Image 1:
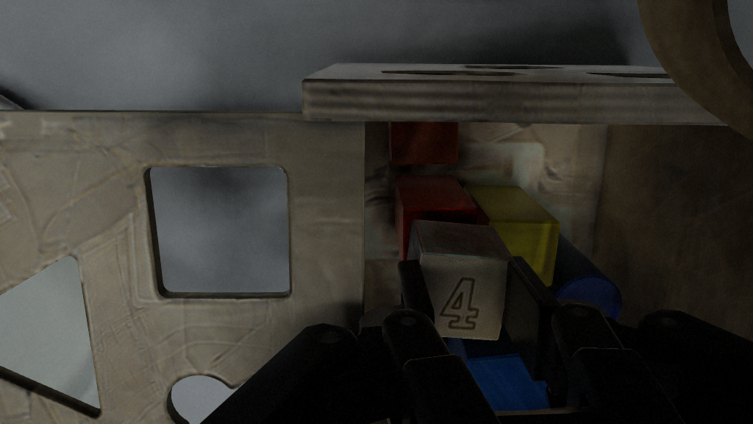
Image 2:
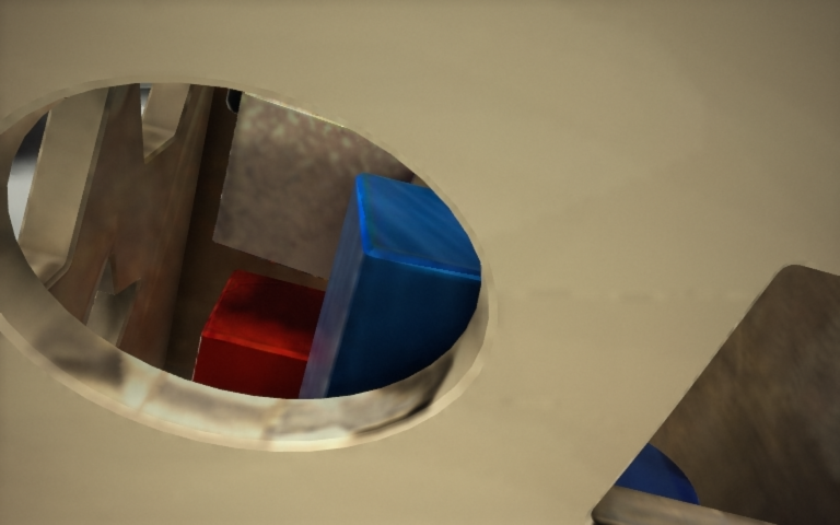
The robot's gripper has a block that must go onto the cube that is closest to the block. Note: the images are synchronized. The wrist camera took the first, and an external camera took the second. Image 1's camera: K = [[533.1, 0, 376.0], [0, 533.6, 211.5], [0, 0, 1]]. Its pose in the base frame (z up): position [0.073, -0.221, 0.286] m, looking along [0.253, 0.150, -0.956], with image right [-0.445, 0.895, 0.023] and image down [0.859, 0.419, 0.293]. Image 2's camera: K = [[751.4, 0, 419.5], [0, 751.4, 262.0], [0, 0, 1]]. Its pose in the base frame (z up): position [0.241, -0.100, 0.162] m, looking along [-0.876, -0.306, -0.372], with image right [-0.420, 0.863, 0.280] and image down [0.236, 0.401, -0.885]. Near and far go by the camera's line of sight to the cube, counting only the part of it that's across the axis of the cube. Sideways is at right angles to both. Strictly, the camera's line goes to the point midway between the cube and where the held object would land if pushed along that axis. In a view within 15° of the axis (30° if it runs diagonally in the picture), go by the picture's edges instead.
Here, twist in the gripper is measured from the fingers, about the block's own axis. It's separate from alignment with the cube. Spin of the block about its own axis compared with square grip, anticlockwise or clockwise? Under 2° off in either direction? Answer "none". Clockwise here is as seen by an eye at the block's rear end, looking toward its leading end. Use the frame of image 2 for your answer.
clockwise

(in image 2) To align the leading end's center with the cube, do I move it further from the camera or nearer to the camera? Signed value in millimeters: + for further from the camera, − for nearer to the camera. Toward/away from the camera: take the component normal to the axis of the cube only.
0

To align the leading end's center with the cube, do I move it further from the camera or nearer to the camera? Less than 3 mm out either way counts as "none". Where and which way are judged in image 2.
none

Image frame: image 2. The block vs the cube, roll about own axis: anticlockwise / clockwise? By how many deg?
7° clockwise

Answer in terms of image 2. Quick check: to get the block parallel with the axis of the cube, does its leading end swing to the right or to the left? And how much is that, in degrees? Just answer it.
1° right

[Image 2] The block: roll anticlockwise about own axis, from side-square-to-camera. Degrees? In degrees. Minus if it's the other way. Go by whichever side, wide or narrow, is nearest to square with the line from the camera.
-7

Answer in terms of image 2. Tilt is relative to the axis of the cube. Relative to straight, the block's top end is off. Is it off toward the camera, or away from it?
toward
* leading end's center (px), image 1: [447, 259]
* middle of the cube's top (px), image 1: [439, 243]
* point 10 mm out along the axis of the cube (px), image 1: [443, 252]
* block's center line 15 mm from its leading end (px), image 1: [454, 279]
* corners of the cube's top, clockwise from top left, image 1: [403, 208], [478, 207], [475, 276], [402, 278]
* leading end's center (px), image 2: [312, 237]
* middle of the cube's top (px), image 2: [291, 314]
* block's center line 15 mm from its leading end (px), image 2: [332, 165]
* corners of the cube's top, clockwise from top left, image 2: [233, 266], [366, 299], [359, 370], [199, 332]
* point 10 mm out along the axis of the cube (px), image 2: [303, 269]
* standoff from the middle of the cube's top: 17 mm
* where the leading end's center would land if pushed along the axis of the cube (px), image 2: [293, 314]
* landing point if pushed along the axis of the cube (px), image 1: [440, 243]

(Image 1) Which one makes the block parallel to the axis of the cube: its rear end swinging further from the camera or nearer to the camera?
nearer
